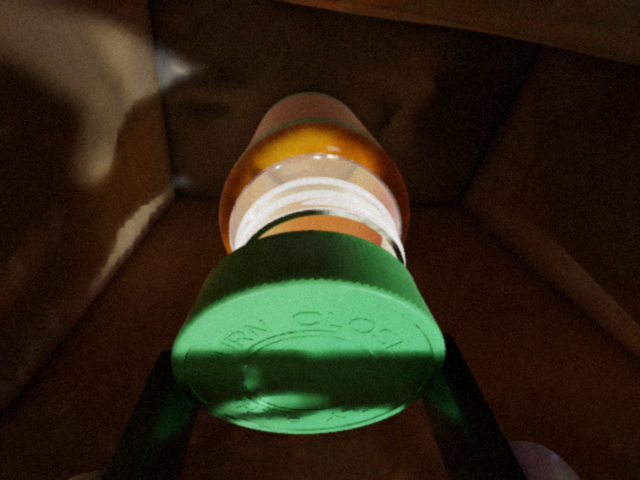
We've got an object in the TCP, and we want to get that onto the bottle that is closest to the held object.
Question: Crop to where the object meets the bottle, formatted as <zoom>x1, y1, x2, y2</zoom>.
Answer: <zoom>130, 110, 450, 430</zoom>
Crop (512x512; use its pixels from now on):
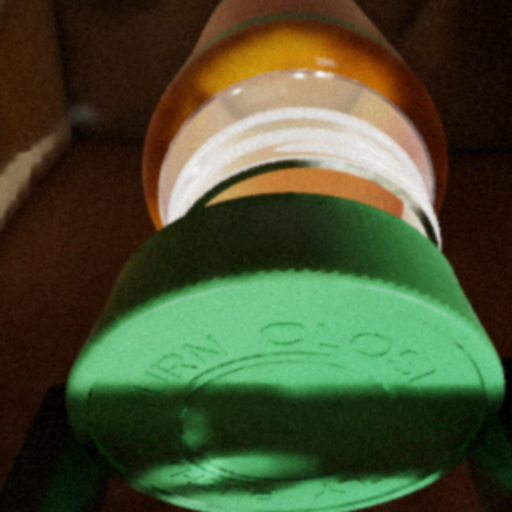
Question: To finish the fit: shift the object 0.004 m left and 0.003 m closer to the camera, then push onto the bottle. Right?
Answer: Not yet. That move goes the wrong way. Move the object 0.004 m right and 0.003 m closer to the camera. Then push it straight on.
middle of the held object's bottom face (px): (288, 336)
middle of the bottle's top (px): (305, 283)
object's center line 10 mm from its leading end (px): (289, 381)
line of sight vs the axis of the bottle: 44°
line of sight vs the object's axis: 51°
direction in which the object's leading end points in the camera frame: [-0.04, -0.57, 0.82]
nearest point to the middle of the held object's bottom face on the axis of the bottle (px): (308, 326)
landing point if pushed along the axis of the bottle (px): (287, 293)
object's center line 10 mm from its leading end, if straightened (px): (289, 381)
